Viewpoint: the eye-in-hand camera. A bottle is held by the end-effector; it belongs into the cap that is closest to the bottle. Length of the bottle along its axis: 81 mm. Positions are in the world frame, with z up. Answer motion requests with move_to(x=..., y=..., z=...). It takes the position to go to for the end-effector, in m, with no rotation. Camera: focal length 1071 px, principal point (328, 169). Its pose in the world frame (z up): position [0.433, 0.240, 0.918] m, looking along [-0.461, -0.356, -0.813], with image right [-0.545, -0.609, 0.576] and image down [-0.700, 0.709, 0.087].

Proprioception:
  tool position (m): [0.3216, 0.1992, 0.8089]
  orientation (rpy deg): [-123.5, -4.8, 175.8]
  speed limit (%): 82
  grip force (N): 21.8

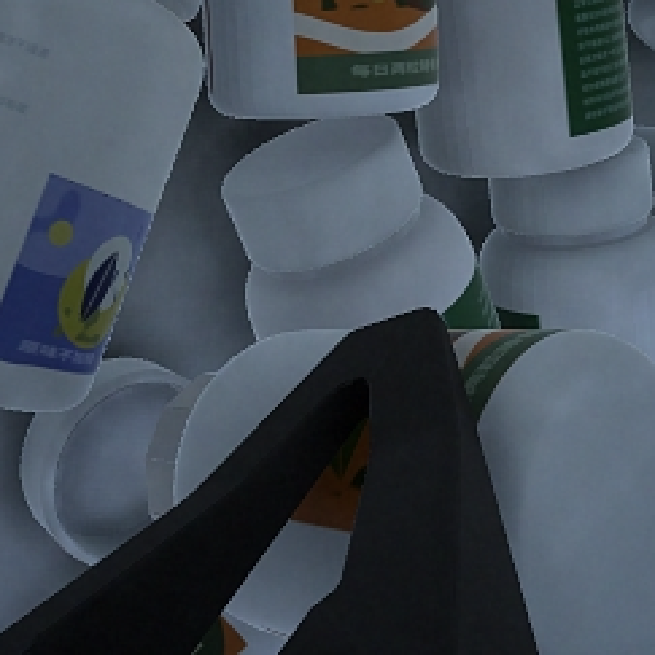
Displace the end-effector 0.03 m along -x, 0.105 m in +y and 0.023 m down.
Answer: move_to(x=0.2916, y=0.3042, z=0.7859)
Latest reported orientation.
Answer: [-123.5, -4.8, 175.8]
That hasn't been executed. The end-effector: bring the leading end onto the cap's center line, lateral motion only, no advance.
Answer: move_to(x=0.3161, y=0.2081, z=0.8089)
